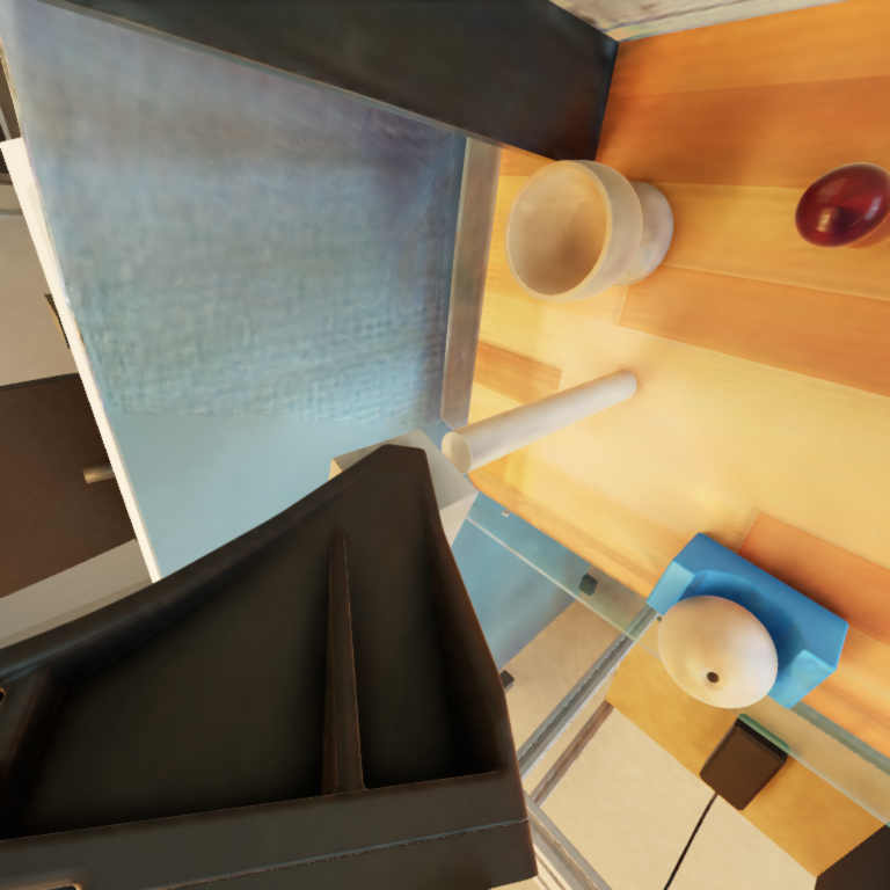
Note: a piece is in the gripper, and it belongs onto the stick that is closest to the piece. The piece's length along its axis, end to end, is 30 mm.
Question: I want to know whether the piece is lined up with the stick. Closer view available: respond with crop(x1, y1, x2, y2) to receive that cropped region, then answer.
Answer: crop(340, 390, 530, 580)
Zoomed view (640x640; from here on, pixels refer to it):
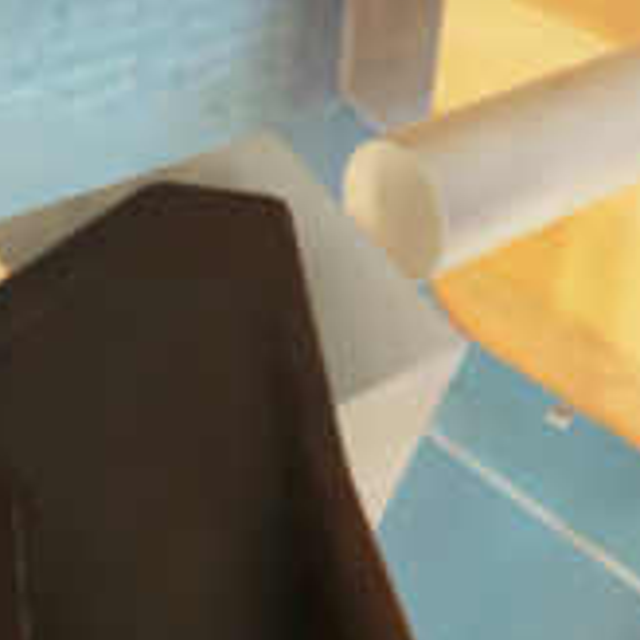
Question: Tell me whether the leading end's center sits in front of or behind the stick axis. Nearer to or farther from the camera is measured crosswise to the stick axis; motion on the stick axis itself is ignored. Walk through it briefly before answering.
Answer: Leading end at (323, 336), stick at (391, 212)
Gap along the axis ≈ 14.9 mm
Pushed straight on, it lands at (436, 283)
Its miss has a component of 12.8 px toward the viewer
Scale that way ≈ 6.42 px/mm
Offset = 12.8 / 6.42 = 2.0 mm
Answer: in front
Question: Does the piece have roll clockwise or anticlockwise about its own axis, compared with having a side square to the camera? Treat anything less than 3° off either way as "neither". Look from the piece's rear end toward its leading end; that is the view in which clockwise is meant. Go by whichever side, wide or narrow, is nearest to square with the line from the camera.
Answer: anticlockwise
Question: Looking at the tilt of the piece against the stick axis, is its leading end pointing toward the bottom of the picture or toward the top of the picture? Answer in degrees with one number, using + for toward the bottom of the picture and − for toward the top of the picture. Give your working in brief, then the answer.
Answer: Leading end at (323, 336)
10 mm back along its center line: (238, 374)
If it were straight, that would be at (239, 376)
The difference has a component of 1.3 px toward the top of the picture
At about 11.46 px/mm, that's 1.3 / 11.46 = 0.1 mm
Its rear end leans asin(0.1 / 10) = 1° that way, so its leading end points toward the bottom of the picture
Answer: 1
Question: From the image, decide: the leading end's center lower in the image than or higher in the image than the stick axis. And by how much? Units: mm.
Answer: lower, 8.1 mm
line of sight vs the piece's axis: 55°
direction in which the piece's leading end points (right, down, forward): [0.74, -0.28, 0.62]
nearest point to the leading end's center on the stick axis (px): (277, 260)
